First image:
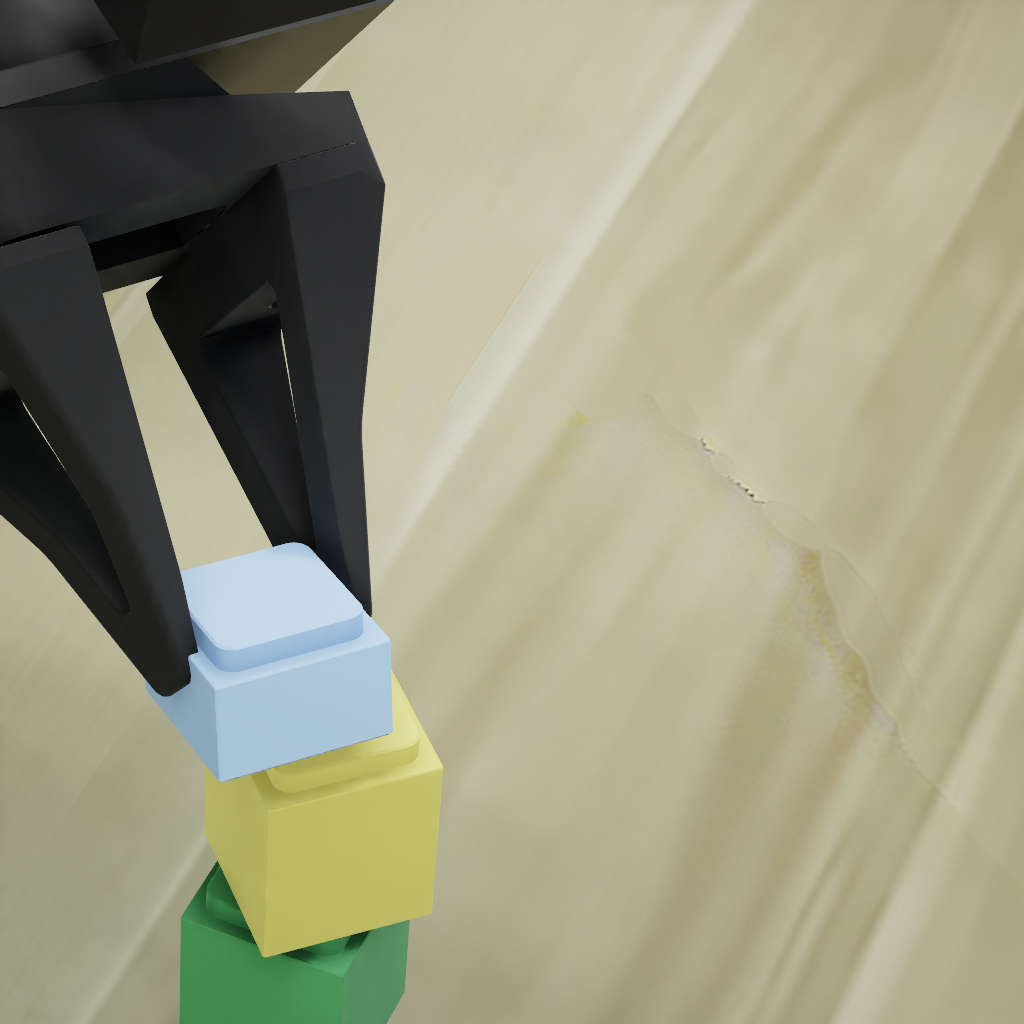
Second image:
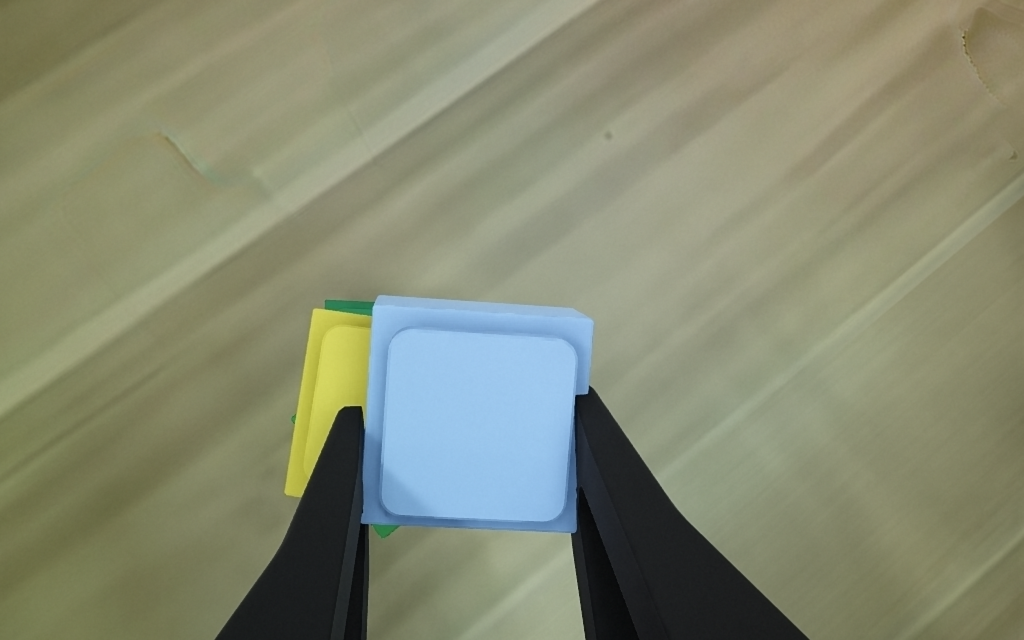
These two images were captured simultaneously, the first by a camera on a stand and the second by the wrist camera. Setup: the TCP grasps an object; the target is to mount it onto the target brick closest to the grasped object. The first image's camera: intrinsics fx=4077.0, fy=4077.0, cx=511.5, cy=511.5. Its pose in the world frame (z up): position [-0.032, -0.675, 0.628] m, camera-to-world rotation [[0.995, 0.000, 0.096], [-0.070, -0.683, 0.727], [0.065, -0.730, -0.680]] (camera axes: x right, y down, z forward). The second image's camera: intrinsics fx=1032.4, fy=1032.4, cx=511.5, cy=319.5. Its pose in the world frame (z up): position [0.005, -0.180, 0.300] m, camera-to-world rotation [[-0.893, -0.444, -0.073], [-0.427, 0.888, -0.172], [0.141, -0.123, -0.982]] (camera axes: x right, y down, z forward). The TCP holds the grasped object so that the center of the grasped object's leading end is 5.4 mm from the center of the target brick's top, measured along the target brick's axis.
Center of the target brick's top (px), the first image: [325, 706]
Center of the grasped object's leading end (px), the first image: [268, 713]
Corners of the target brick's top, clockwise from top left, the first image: [226, 671], [370, 636], [426, 741], [278, 778]
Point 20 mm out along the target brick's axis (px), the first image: [329, 622]
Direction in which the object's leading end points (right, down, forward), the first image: [0.01, 0.86, 0.51]
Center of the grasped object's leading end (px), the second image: [469, 398]
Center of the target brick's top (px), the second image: [393, 411]
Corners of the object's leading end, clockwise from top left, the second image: [377, 294], [574, 307], [558, 499], [364, 489]
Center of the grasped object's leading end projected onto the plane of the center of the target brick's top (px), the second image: [466, 400]
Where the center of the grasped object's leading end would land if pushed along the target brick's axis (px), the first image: [267, 735]

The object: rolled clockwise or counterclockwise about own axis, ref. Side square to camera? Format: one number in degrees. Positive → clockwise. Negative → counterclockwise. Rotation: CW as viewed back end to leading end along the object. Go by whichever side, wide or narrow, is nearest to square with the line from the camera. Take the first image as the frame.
-23

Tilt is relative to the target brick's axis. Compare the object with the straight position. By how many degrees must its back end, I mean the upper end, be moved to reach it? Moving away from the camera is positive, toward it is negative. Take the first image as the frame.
-12°

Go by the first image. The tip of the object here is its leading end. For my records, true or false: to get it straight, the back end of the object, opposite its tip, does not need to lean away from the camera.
True

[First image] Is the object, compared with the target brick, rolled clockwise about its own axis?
No

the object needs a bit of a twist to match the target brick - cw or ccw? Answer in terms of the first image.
cw

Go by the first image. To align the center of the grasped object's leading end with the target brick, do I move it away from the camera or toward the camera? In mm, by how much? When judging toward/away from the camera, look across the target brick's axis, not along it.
8 mm away

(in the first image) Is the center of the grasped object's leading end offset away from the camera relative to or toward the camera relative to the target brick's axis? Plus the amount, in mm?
8 mm toward

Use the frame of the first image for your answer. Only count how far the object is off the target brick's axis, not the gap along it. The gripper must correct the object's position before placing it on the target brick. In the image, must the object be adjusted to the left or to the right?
To the right

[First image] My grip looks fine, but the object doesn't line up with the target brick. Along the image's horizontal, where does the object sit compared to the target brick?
To the left of it.

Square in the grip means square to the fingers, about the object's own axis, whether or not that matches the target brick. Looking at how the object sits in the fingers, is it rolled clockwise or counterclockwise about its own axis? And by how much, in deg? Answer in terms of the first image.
6° clockwise

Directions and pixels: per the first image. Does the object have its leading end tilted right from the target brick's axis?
Yes

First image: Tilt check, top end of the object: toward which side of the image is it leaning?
Left

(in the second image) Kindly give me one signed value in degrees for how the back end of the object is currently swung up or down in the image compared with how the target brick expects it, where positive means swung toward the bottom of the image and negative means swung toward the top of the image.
+13°

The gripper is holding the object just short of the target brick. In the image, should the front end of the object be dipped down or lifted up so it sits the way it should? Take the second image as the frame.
down

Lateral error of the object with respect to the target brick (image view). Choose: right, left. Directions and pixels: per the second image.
Right

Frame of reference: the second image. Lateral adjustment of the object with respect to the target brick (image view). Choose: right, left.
Left
